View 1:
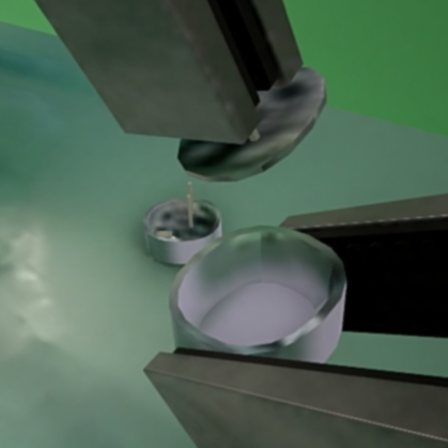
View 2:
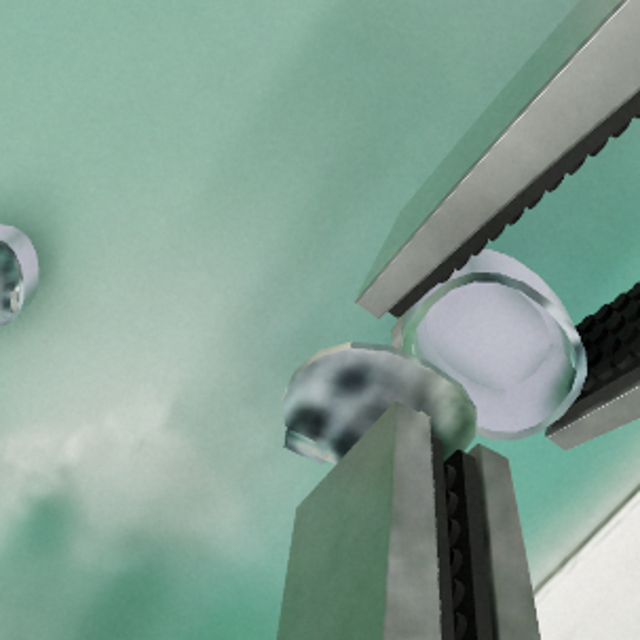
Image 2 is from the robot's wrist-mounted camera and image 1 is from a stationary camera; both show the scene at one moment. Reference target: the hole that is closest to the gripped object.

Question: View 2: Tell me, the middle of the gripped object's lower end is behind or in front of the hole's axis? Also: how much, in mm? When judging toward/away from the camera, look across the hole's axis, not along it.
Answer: 3 mm in front

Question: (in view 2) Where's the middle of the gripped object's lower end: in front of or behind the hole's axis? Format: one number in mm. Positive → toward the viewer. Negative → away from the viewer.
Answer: +3

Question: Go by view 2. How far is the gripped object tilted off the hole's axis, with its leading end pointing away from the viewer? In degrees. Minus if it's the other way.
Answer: -18

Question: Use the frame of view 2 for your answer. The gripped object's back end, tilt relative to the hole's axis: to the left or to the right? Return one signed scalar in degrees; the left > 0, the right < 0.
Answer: +3
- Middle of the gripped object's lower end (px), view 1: (250, 125)
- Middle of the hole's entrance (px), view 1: (255, 286)
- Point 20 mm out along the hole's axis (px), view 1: (253, 192)
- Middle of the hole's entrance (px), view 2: (496, 359)
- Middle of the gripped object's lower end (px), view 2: (380, 412)
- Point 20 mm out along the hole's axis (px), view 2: (514, 421)
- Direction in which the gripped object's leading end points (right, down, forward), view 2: [0.02, -0.78, 0.63]
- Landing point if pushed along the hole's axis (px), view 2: (381, 354)
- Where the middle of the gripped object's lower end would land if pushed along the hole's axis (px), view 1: (252, 214)

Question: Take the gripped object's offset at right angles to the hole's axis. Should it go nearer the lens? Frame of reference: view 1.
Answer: Yes

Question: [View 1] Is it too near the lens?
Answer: No
